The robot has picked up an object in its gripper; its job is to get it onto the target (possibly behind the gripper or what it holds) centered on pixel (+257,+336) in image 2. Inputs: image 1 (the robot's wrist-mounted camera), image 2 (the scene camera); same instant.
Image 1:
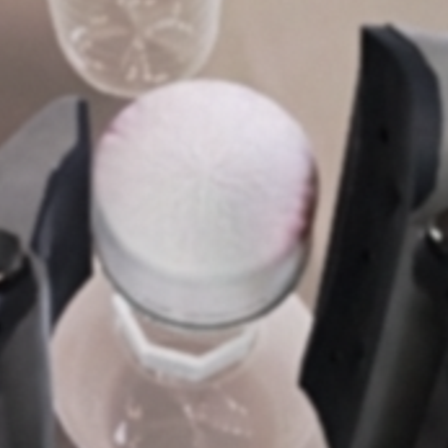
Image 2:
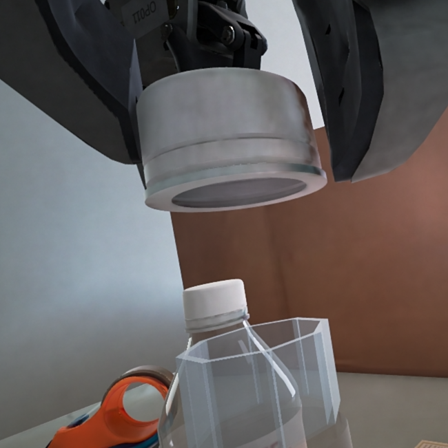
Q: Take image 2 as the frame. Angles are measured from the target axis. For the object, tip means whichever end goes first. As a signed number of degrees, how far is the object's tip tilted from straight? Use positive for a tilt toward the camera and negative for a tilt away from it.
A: +5.7°
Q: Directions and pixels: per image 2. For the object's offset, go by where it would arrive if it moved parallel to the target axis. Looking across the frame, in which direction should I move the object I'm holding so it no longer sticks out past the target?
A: To the left.
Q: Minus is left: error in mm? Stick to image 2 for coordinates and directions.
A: 1.1 mm
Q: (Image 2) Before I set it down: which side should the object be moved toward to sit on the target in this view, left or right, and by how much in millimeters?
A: Left, 1.1 millimeters
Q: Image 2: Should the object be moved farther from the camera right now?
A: No
